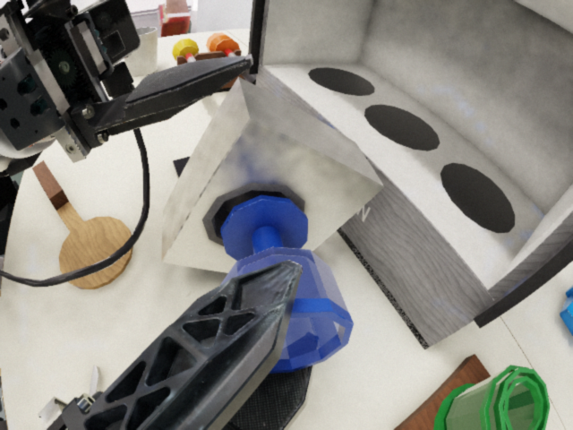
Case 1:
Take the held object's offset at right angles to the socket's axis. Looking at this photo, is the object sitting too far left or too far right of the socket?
It's sitting too far right.

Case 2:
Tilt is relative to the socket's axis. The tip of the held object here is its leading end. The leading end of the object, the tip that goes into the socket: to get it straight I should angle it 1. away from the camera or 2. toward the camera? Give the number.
2

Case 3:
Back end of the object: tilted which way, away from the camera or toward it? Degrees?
Toward the camera, 14°
